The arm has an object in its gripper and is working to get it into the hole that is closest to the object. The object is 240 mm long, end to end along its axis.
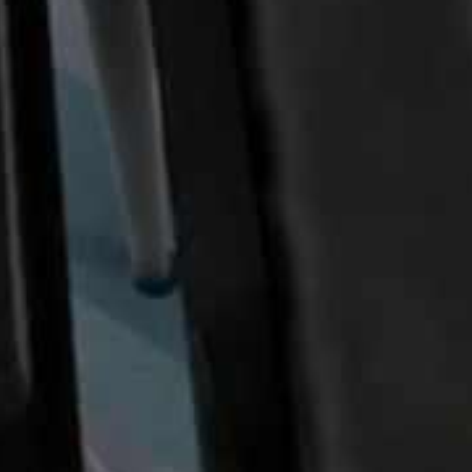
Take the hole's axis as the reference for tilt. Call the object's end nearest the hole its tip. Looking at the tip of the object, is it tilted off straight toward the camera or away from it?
Away
